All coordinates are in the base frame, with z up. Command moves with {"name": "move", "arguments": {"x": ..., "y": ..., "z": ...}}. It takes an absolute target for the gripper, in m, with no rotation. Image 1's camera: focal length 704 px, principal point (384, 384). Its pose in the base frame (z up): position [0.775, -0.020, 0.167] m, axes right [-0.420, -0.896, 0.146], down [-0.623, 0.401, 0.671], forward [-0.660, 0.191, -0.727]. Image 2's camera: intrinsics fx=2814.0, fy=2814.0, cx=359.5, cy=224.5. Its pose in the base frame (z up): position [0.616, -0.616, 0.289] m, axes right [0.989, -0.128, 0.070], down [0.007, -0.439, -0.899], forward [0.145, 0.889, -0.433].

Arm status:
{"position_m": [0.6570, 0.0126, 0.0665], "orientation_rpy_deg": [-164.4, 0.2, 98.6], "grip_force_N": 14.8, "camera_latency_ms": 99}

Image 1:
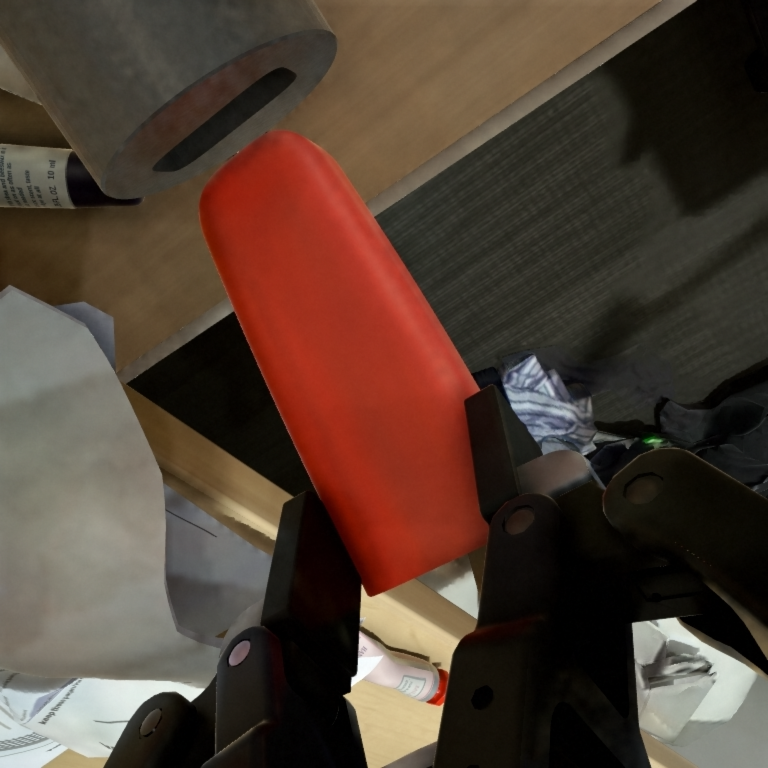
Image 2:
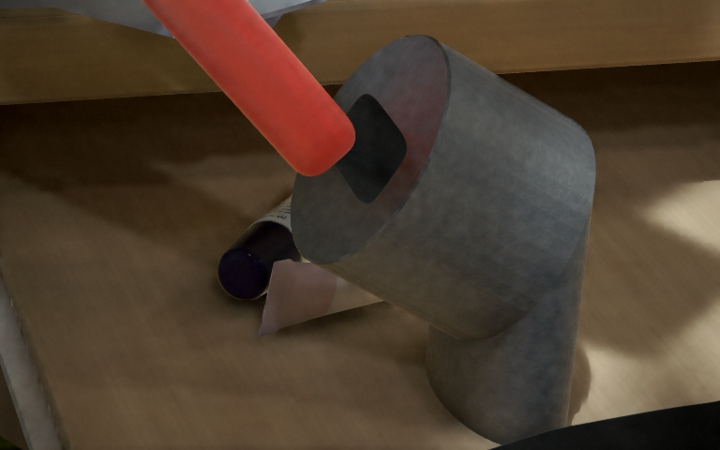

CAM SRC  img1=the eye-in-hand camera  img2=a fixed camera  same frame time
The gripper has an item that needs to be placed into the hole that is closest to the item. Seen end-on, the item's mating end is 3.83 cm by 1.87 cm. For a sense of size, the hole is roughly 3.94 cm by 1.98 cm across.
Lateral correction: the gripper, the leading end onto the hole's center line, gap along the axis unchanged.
{"name": "move", "arguments": {"x": 0.6603, "y": 0.0114, "z": 0.0715}}
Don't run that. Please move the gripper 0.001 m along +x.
{"name": "move", "arguments": {"x": 0.6580, "y": 0.0126, "z": 0.0665}}
